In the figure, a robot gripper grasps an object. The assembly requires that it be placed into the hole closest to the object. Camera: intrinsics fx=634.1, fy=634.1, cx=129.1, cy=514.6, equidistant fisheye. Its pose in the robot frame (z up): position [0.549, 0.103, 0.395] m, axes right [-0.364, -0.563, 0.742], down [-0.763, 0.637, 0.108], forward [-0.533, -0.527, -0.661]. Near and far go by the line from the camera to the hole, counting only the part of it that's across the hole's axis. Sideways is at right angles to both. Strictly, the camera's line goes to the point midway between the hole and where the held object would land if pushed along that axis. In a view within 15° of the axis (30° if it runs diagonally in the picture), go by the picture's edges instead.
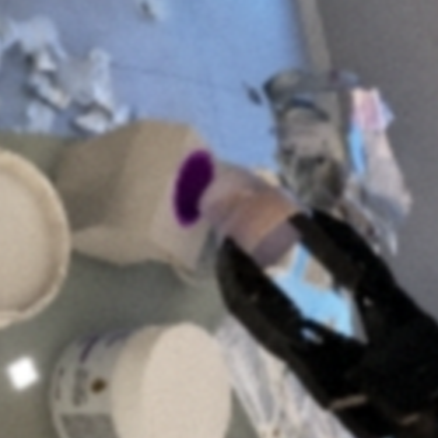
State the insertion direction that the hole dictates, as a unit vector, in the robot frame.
[0.42, 0.00, -0.91]
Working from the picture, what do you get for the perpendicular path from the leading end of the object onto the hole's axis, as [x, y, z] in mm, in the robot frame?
[-2.0, 5.0, -0.9]
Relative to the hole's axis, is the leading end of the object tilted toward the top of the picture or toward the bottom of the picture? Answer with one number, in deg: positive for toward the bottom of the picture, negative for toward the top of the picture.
-28
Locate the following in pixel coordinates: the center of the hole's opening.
(194, 188)
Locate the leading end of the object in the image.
(222, 189)
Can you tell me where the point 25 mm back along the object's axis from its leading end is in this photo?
(246, 212)
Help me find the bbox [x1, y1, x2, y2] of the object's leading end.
[196, 164, 246, 213]
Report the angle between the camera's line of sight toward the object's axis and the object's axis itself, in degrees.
65
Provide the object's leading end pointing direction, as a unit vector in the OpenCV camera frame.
[-0.61, -0.78, 0.14]
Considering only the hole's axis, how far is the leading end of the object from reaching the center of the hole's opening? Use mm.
Hard to tell at this size: roughly 0 to 40 mm. A closer look would settle it.
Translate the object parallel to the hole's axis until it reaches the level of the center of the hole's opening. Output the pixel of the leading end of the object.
(198, 183)
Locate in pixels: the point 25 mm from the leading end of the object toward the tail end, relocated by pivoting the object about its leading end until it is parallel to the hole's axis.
(255, 197)
